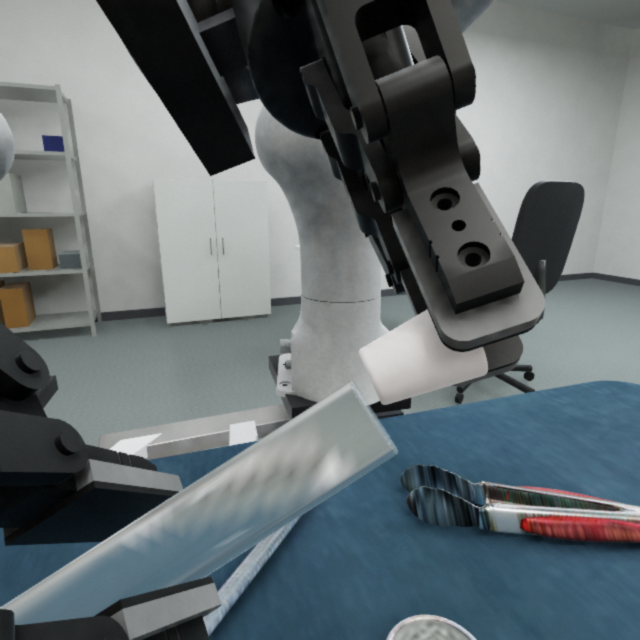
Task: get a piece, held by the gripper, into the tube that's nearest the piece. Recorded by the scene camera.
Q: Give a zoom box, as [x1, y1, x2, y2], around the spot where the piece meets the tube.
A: [290, 300, 490, 500]
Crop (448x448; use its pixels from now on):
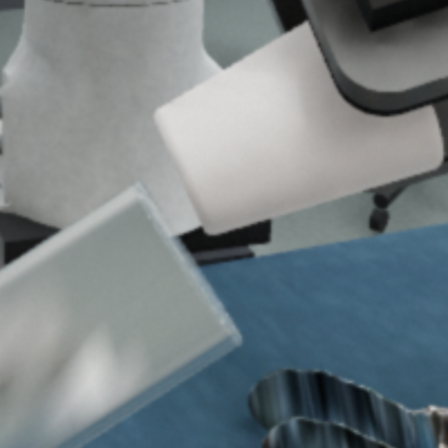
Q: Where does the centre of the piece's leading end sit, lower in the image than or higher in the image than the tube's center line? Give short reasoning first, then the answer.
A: Leading end at (179, 174), tube at (190, 258)
Gap along the axis ≈ 4.0 mm
Pushed straight in, it lands at (148, 194)
Its miss has a component of 77.1 px toward the top of the picture
Scale that way ≈ 9.11 px/mm
Offset = 77.1 / 9.11 = 8.5 mm
So: Higher
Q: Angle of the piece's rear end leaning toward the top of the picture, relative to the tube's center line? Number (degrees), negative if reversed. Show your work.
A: Leading end at (179, 174)
10 mm back along its center line: (261, 138)
If it were straight, that would be at (254, 125)
The difference has a component of 14.3 px toward the bottom of the picture
At about 9.12 px/mm, that's 14.3 / 9.12 = 1.6 mm
Its rear end leans asin(1.6 / 10) = 9° that way, so its leading end points toward the top of the picture
So: -9
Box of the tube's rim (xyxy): [145, 188, 237, 331]
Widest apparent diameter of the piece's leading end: 139 px
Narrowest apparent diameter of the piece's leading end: 1 px
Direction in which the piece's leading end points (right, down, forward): [-0.91, 0.41, 0.06]
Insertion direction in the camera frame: [-0.84, 0.54, 0.01]
